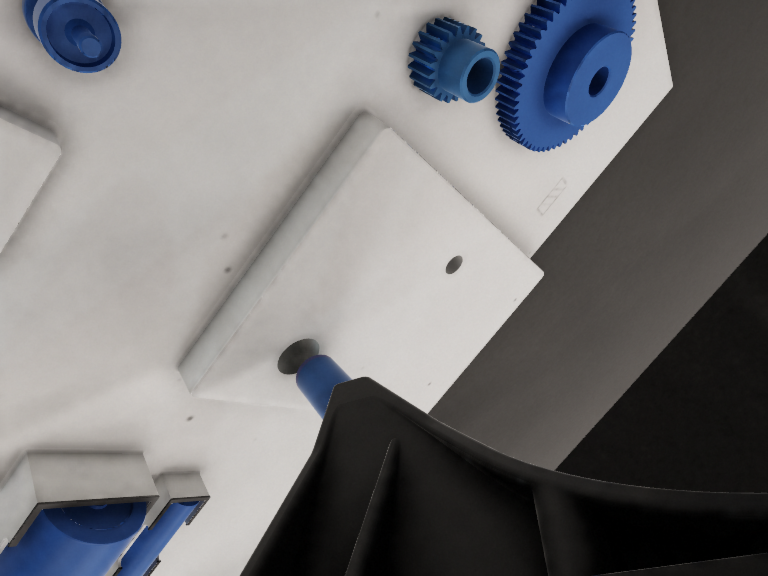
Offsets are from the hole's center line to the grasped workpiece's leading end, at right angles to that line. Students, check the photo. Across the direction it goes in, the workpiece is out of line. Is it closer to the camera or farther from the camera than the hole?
Farther

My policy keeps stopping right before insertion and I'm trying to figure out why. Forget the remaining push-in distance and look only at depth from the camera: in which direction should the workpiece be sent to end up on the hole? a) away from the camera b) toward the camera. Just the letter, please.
b

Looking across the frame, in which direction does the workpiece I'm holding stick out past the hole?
To the right.

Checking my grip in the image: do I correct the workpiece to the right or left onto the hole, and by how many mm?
Left, 1.3 mm

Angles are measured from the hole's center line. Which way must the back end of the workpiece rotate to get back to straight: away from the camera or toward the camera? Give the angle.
Away from the camera, 19.6°

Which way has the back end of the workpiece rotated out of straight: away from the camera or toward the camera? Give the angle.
Toward the camera, 19.6°

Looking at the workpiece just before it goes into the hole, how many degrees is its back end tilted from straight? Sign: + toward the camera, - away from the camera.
+19.6°
